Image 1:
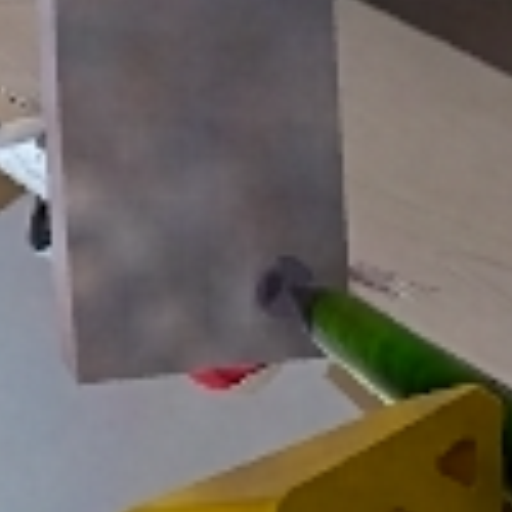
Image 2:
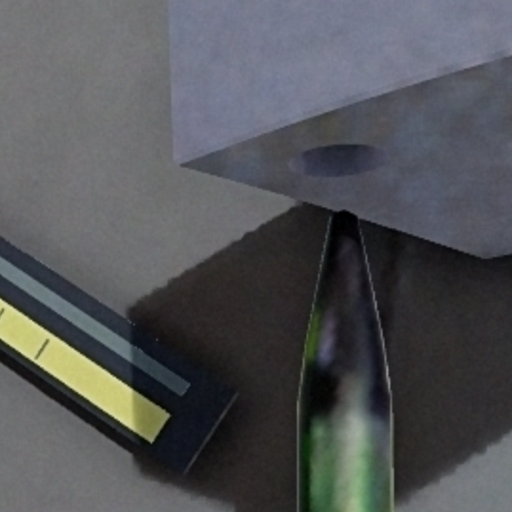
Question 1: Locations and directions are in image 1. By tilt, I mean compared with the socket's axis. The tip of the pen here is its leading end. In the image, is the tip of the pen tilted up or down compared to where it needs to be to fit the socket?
up
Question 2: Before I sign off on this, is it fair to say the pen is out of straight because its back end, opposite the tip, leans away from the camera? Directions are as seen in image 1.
Yes
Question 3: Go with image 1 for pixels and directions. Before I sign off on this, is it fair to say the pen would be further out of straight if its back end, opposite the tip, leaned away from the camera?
Yes
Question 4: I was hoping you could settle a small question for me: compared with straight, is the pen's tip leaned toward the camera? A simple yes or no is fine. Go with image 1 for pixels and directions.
Yes
